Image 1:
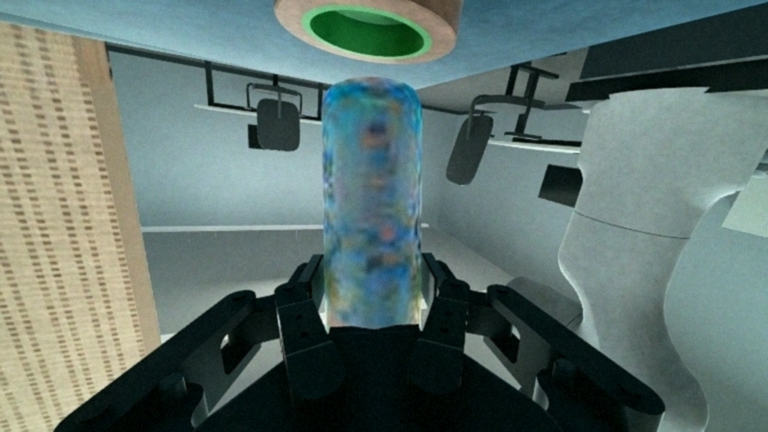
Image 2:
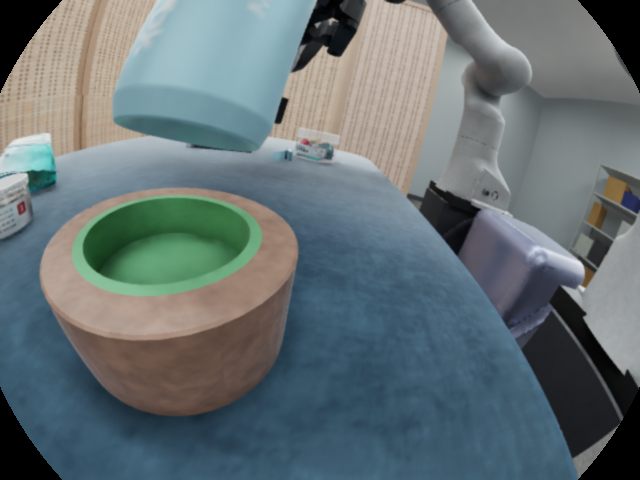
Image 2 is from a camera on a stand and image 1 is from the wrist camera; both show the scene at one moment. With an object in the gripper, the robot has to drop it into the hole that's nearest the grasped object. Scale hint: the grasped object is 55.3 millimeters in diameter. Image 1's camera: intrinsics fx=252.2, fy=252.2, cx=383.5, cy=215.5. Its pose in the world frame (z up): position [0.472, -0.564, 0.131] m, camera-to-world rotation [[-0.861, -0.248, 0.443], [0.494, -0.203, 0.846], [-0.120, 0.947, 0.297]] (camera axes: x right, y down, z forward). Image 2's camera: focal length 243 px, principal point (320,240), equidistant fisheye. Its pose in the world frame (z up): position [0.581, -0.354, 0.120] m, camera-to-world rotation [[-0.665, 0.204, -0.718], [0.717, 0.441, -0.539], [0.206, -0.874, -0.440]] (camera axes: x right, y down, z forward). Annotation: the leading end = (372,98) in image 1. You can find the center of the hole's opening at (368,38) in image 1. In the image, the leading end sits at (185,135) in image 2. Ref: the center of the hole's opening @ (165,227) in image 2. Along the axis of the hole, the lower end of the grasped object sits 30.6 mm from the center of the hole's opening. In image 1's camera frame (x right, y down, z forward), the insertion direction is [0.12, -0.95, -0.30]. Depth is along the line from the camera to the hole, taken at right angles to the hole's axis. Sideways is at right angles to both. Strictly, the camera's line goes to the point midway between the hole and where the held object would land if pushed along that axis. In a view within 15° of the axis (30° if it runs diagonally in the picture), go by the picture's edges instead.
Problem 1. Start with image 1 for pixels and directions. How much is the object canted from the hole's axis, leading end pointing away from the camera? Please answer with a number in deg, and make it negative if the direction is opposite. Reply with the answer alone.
+14.9

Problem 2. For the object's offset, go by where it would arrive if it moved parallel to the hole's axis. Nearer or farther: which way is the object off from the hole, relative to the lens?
Nearer

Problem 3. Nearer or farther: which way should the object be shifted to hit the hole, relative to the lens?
Farther

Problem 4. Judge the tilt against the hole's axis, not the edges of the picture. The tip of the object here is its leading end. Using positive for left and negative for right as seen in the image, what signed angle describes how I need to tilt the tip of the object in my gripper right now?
-5.8°

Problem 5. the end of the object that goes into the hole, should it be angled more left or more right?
right

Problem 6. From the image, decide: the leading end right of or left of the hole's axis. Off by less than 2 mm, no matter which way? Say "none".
Right

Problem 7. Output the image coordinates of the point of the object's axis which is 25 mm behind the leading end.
(372,143)

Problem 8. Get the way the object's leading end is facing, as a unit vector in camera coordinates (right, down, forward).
[0.00, -1.00, -0.05]

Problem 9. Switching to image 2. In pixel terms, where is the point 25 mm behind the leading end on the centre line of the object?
(208,67)

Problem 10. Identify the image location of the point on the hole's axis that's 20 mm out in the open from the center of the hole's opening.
(163,170)

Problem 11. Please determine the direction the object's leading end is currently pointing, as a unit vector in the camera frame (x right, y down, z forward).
[-0.24, 0.96, 0.18]

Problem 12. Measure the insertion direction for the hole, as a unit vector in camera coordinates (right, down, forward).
[-0.21, 0.87, 0.44]

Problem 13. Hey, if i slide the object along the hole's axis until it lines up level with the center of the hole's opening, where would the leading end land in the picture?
(183,221)

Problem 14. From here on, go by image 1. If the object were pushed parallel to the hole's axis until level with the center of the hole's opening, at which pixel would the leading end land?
(378,35)

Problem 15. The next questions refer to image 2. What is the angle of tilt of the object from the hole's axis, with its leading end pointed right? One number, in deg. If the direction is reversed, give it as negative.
-10.4

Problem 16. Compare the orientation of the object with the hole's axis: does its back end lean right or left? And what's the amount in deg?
10.4 degrees right

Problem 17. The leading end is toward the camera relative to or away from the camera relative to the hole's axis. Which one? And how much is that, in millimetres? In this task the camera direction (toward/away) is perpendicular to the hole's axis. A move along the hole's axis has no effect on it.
4.1 mm away

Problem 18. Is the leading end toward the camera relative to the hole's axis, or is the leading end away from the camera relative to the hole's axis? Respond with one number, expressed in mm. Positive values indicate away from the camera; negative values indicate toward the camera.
+4.1
